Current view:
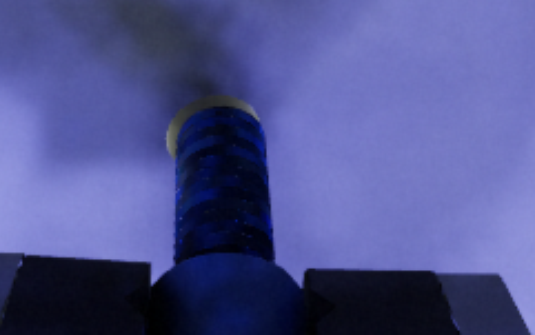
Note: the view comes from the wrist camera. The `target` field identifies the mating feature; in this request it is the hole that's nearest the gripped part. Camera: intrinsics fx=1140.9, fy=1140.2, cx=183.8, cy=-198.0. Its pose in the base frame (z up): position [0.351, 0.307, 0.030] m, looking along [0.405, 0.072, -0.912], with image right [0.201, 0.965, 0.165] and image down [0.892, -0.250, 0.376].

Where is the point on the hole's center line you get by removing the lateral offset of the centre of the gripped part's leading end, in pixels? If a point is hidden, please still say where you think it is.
[220, 159]
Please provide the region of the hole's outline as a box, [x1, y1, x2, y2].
[167, 96, 258, 172]
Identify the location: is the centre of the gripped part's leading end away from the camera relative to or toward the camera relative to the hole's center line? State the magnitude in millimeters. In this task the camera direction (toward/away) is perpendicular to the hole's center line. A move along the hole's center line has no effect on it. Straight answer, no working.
Toward, 3 mm
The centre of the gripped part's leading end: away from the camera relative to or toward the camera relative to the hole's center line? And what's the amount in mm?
Toward, 3 mm
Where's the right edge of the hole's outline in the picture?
[258, 121]
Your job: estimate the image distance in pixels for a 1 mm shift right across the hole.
10.4
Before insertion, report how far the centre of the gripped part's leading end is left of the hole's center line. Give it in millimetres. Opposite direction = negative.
-1
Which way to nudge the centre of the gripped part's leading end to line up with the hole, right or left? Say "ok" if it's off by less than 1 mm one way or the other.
ok
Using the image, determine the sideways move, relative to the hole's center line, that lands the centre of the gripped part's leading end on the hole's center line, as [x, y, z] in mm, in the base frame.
[2.5, -0.5, 0.0]
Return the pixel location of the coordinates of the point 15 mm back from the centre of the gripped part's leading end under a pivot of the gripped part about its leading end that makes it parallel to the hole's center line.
[256, 256]
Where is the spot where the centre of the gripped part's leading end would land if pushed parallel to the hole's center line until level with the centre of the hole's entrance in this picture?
[213, 113]
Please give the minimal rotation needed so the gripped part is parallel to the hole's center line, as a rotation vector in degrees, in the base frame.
[-11, 1, 0]
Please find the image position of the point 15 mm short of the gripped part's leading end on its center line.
[222, 261]
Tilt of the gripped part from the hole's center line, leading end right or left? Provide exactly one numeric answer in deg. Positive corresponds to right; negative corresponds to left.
+11
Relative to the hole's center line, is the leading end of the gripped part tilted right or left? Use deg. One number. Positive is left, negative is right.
-11
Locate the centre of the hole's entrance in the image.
[213, 135]
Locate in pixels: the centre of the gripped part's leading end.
[220, 137]
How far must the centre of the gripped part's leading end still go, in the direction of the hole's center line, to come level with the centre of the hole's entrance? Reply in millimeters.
4 mm
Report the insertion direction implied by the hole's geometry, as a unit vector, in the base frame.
[0.00, 0.00, -1.00]
